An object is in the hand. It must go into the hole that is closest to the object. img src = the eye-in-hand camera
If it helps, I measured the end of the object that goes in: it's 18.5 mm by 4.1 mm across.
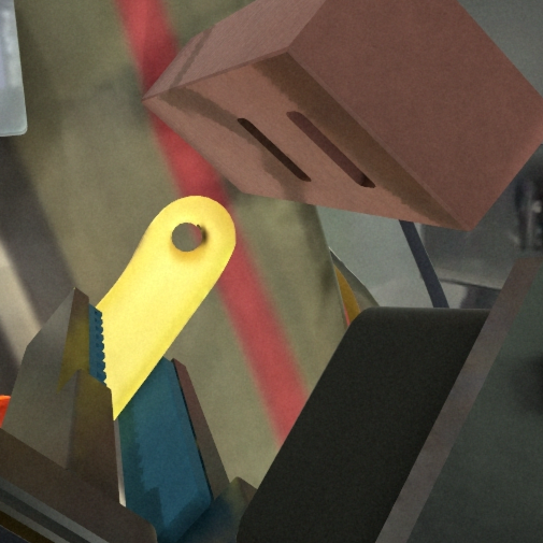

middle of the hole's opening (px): [274, 150]
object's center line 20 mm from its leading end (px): [165, 279]
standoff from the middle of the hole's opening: 17.1 mm
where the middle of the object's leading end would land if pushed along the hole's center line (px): [267, 142]
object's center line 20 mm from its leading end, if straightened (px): [160, 275]
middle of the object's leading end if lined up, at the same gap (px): [225, 210]
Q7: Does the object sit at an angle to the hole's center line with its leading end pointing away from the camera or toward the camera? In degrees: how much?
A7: 0°
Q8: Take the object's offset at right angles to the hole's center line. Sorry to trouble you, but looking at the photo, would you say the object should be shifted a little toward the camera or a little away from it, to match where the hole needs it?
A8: away
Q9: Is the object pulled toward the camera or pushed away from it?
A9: pulled
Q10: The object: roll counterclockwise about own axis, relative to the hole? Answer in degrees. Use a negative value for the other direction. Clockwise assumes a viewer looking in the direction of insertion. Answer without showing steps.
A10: +19
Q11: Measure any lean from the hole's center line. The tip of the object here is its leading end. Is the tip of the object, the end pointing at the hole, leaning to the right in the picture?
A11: No
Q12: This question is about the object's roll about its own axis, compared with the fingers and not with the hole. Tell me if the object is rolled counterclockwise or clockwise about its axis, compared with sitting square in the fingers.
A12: counterclockwise
